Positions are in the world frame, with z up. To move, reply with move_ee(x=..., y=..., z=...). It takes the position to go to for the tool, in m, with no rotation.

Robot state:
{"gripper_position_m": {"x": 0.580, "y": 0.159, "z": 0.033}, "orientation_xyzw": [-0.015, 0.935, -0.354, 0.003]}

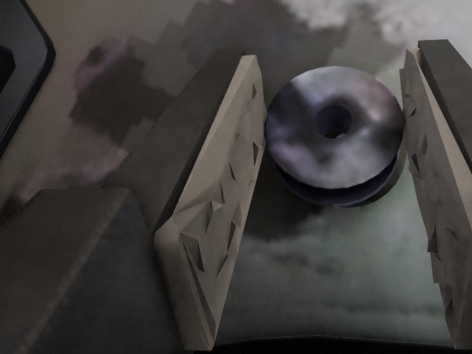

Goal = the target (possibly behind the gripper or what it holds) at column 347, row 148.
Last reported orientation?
[-0.015, 0.935, -0.354, 0.003]
